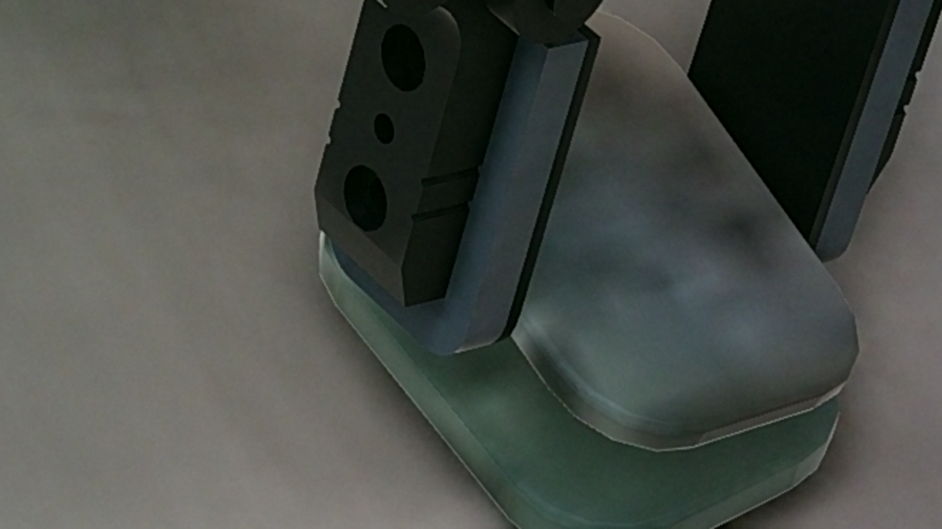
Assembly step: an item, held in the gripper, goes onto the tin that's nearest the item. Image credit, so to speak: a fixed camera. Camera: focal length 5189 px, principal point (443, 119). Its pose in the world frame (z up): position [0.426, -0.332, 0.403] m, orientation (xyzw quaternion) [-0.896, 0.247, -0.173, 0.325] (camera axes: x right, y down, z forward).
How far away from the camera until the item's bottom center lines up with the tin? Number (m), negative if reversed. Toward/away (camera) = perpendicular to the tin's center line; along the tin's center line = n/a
0.0007
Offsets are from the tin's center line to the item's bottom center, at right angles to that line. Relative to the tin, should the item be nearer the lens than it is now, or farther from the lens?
Farther
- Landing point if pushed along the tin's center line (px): (583, 313)
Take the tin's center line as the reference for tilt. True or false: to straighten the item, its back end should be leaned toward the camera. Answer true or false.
true
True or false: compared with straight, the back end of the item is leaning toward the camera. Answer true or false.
false
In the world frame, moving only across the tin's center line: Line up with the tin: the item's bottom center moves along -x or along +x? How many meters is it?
0.0005 m +x
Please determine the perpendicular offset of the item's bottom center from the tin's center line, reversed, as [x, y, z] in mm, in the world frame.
[0.5, 0.5, 0.0]
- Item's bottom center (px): (605, 230)
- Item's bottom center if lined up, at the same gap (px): (606, 225)
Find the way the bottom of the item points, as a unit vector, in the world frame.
[-0.24, 0.11, -0.96]
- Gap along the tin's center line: 0.0130 m
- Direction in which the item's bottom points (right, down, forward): [-0.40, 0.65, 0.64]
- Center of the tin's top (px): (584, 308)
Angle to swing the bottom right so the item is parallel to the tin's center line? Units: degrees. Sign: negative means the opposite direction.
14.1
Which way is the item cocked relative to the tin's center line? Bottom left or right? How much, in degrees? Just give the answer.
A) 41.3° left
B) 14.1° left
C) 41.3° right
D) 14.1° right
B
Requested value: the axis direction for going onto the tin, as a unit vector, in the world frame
[0.00, 0.00, -1.00]
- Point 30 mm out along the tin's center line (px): (636, 112)
